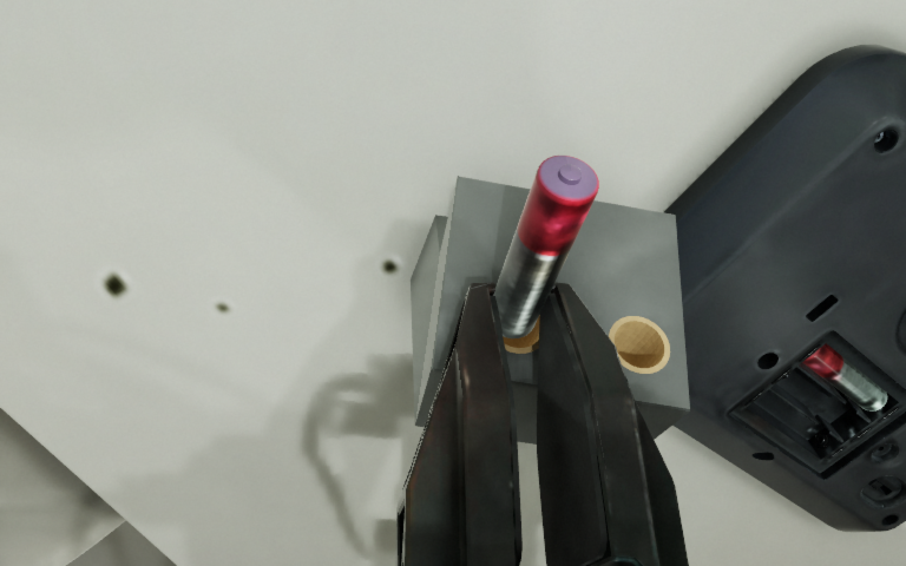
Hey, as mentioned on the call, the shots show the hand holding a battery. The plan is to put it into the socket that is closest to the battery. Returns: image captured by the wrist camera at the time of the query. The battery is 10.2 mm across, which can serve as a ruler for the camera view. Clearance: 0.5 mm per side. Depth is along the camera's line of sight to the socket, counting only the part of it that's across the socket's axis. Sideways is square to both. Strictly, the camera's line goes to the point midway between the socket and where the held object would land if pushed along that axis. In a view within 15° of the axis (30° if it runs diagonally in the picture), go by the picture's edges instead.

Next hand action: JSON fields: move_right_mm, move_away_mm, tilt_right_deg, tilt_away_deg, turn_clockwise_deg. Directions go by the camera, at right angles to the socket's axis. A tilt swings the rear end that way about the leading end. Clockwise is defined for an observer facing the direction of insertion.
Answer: {"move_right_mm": 1.7, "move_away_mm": 1.7, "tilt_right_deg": 1, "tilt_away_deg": -4, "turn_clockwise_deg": 0}
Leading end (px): [510, 319]
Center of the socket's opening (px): [517, 324]
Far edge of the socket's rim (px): [526, 303]
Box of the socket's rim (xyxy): [491, 301, 542, 348]
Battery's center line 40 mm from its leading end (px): [563, 190]
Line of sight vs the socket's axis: 30.1°
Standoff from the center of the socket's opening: 3 mm
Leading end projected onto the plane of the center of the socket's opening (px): [506, 326]
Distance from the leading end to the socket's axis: 2 mm
